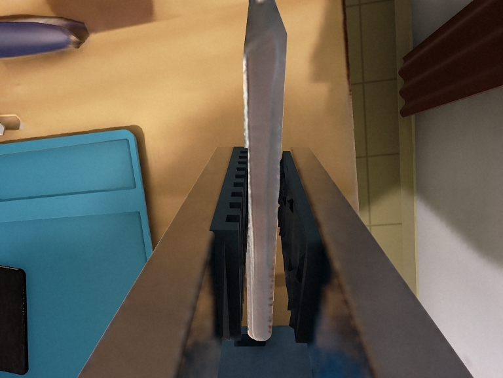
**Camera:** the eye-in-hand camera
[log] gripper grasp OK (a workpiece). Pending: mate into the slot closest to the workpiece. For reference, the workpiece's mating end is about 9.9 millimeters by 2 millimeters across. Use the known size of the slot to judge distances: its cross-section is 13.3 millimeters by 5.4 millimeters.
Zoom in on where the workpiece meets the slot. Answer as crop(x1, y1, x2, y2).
crop(220, 260, 320, 360)
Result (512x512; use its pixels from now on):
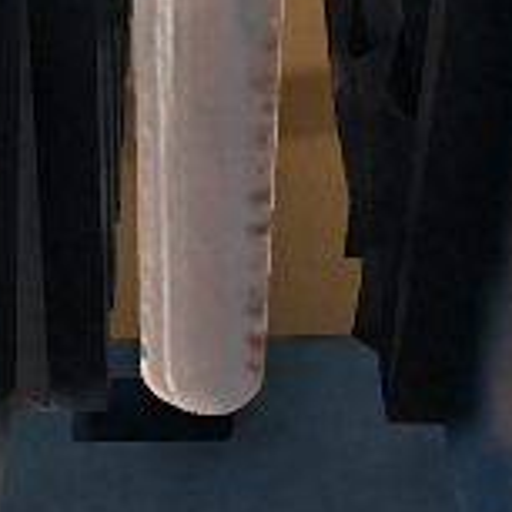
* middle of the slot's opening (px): [153, 408]
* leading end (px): [197, 403]
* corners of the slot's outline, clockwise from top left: [77, 378], [234, 375], [232, 440], [69, 442]
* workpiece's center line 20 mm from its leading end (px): [200, 235]
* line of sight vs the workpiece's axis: 33°
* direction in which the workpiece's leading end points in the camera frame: [0.00, 0.89, 0.45]
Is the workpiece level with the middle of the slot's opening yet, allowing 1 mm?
yes
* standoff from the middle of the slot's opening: 0.3 mm
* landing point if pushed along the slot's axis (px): [197, 406]
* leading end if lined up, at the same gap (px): [152, 405]
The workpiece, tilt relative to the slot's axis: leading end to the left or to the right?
left
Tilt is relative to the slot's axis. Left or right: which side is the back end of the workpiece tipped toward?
Right
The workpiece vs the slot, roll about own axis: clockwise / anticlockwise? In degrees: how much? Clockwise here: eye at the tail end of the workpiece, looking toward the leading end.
clockwise, 8°
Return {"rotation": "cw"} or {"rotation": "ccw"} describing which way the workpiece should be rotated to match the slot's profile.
{"rotation": "ccw"}
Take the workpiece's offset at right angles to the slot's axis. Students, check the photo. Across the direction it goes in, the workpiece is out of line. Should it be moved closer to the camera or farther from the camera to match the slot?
Farther
